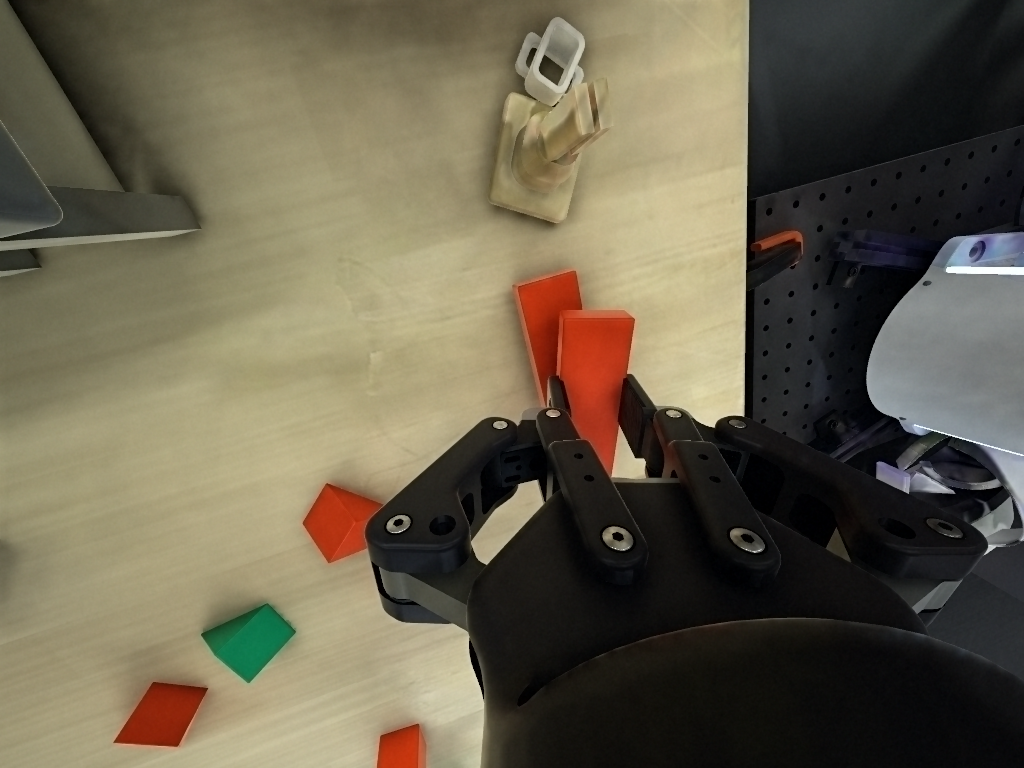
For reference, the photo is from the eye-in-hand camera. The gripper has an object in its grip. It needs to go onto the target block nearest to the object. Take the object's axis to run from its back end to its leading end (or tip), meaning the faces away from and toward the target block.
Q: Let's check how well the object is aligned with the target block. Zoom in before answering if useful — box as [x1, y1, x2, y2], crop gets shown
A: [320, 210, 710, 600]
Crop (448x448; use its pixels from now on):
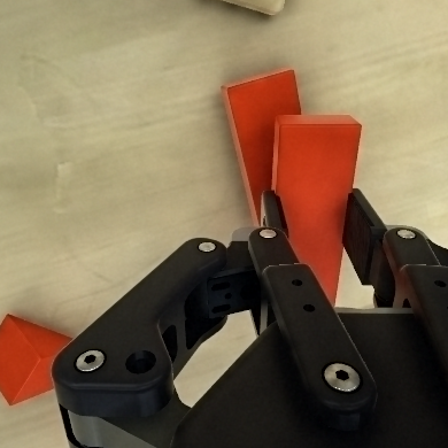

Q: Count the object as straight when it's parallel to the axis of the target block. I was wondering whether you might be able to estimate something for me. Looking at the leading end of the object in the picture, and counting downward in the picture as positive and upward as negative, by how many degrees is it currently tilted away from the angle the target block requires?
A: -6°

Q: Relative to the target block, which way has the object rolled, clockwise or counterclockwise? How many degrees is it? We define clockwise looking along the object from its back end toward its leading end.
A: Clockwise, 13°

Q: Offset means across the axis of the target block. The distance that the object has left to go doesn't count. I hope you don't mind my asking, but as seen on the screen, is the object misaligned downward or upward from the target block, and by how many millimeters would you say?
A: Downward, 13.6 mm

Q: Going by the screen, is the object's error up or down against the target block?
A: The error is down on the screen.

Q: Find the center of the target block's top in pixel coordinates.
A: (281, 178)

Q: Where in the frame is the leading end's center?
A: (303, 215)

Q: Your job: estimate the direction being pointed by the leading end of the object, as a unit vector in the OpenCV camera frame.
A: [0.00, -0.44, 0.90]

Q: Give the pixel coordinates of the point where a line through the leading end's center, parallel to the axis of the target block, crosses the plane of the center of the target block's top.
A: (293, 205)

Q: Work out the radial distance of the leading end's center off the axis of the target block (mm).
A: 15.0 mm

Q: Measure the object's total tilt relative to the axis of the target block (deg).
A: 13°
